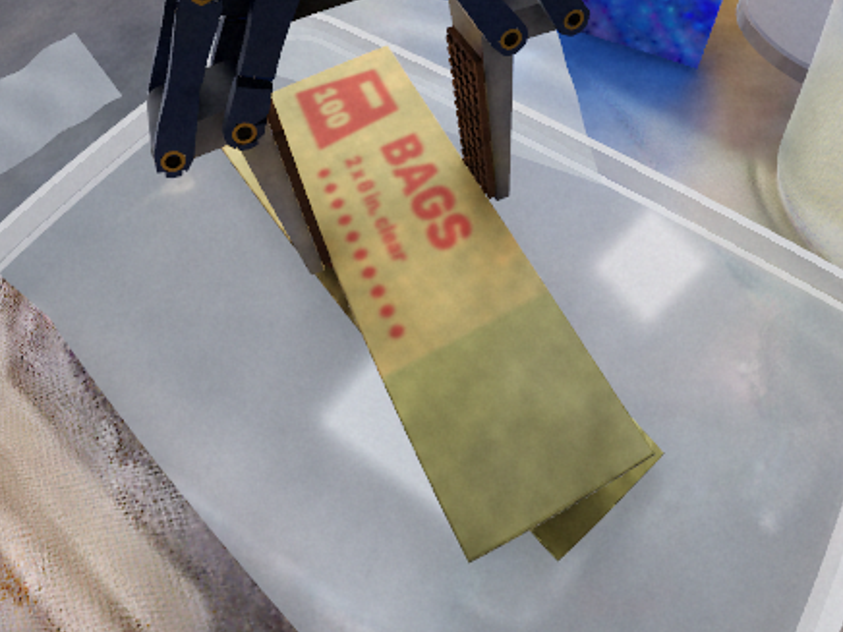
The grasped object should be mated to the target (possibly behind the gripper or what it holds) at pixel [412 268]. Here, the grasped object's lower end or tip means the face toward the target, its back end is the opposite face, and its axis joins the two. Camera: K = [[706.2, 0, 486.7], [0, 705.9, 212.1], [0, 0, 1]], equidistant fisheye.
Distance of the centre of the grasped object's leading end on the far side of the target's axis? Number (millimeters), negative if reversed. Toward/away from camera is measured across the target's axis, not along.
2.6
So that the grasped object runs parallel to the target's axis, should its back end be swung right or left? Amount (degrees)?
right, 9°
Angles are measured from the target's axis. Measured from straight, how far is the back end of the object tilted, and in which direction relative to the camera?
3°, away from the camera
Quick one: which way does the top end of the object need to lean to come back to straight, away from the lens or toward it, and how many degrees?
Toward the lens, 3°
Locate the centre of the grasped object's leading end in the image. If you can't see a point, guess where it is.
[414, 235]
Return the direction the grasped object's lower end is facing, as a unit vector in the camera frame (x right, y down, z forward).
[0.07, 0.66, 0.75]
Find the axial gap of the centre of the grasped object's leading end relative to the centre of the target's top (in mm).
14.1 mm
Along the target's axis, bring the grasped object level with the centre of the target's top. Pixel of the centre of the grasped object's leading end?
[414, 261]
